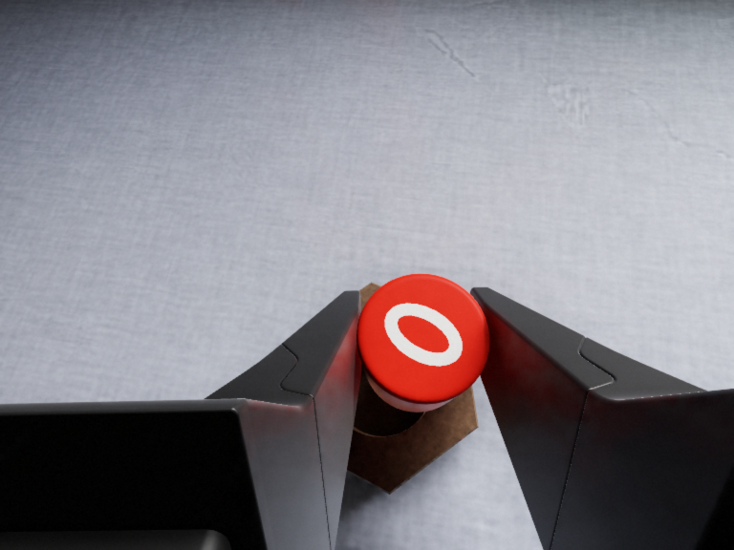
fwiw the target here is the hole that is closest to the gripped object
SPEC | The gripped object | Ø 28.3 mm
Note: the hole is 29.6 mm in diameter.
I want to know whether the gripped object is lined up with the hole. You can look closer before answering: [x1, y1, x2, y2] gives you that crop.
[270, 230, 550, 510]
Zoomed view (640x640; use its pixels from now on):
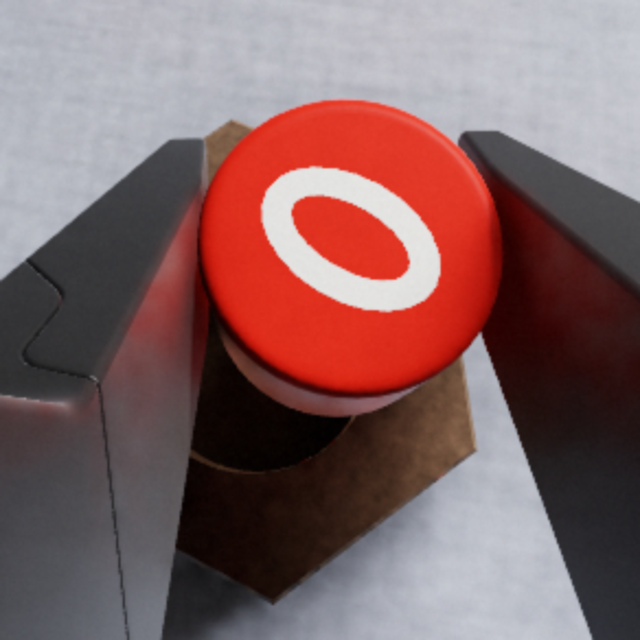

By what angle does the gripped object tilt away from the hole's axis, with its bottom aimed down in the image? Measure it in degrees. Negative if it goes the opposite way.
1

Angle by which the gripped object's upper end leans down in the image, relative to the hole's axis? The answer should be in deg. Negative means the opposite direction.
-1

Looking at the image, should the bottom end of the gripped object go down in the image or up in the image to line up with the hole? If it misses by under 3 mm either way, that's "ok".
down

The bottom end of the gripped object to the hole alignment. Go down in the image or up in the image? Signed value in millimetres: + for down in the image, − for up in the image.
5

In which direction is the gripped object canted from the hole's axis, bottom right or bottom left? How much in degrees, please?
left, 2 degrees

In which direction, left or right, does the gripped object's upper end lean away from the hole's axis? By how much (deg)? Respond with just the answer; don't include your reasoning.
right, 2 degrees

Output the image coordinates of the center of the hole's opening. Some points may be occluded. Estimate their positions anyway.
(250, 341)

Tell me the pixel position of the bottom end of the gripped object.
(331, 293)

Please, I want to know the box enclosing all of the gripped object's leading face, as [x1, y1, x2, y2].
[212, 179, 450, 417]

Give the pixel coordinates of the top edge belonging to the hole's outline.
(249, 219)

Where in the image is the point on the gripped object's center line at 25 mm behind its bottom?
(346, 247)

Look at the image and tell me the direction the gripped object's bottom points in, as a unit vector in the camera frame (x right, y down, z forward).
[0.04, 0.36, 0.93]

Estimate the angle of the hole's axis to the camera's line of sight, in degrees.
7 degrees

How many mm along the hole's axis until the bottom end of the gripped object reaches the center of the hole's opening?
Unclear from nearly end-on: probably 0 to 10 mm. A look from the side would settle it.

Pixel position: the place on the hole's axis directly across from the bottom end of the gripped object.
(250, 340)

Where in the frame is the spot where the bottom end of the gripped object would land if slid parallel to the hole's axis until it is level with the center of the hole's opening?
(330, 294)

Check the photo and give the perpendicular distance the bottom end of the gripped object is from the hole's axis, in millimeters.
11 mm
